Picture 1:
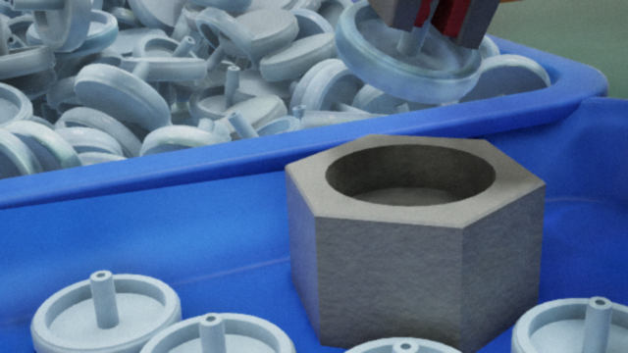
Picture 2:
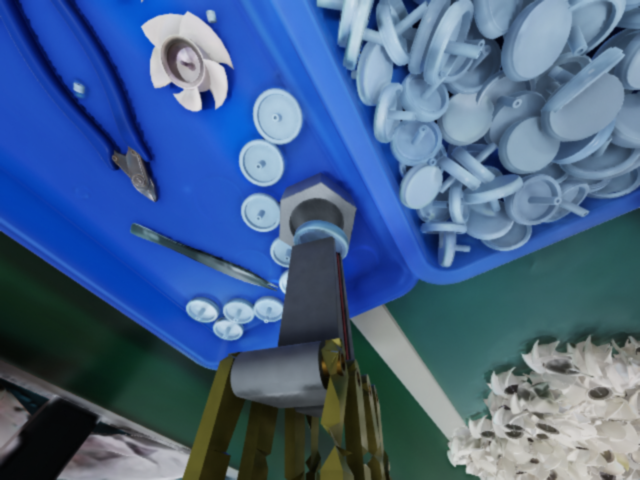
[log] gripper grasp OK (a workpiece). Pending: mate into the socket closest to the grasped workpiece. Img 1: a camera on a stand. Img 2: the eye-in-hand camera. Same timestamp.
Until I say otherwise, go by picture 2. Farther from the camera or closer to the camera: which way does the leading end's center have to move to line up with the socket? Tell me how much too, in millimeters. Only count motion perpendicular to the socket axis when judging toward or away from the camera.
farther, 2 mm

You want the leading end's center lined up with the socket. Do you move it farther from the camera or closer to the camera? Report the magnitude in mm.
farther, 2 mm

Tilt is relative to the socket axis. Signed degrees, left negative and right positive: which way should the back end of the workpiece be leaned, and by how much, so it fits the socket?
+14°

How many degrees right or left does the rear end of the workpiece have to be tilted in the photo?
14° right.

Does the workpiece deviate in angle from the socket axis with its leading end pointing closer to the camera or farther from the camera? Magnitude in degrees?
closer, 21°

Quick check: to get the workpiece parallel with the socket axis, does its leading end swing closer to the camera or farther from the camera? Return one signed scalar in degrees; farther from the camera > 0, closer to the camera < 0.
21
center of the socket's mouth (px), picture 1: (409, 172)
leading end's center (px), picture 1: (403, 62)
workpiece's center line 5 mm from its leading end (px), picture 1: (411, 42)
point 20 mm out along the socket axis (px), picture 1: (409, 85)
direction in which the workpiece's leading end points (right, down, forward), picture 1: [-0.26, 0.75, 0.61]
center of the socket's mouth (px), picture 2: (316, 224)
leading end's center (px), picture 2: (322, 239)
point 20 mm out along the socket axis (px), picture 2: (316, 238)
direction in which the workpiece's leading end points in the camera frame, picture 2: [0.22, -0.74, 0.64]
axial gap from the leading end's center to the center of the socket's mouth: 24 mm
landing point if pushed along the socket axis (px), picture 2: (321, 222)
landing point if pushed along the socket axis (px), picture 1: (403, 166)

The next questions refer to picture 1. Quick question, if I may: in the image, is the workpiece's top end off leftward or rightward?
It is off 19° rightward.

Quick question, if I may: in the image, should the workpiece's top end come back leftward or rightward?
It should come back 19° leftward.
